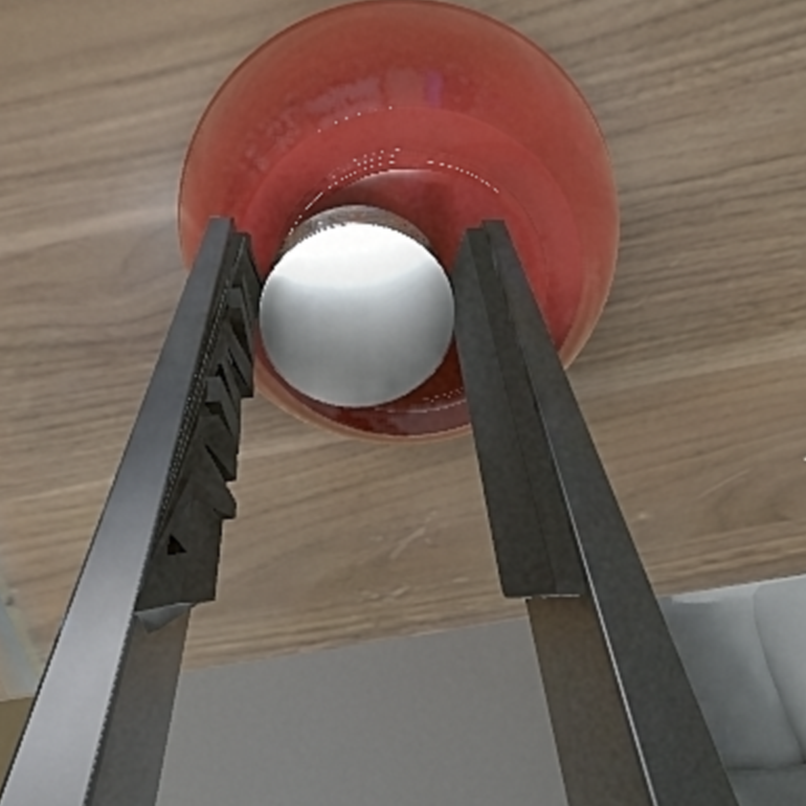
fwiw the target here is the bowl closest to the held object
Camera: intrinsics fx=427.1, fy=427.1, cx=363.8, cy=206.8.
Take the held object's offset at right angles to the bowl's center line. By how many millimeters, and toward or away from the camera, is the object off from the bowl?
4.6 mm toward the camera.
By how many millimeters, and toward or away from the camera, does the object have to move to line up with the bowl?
4.6 mm away from the camera.
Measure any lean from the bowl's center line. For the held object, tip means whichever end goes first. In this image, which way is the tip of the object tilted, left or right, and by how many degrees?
Left, 3.6 degrees
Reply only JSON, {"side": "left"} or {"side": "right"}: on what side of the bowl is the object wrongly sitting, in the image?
{"side": "left"}
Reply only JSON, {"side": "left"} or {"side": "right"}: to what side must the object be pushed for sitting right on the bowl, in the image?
{"side": "right"}
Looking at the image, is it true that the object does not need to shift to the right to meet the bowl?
No
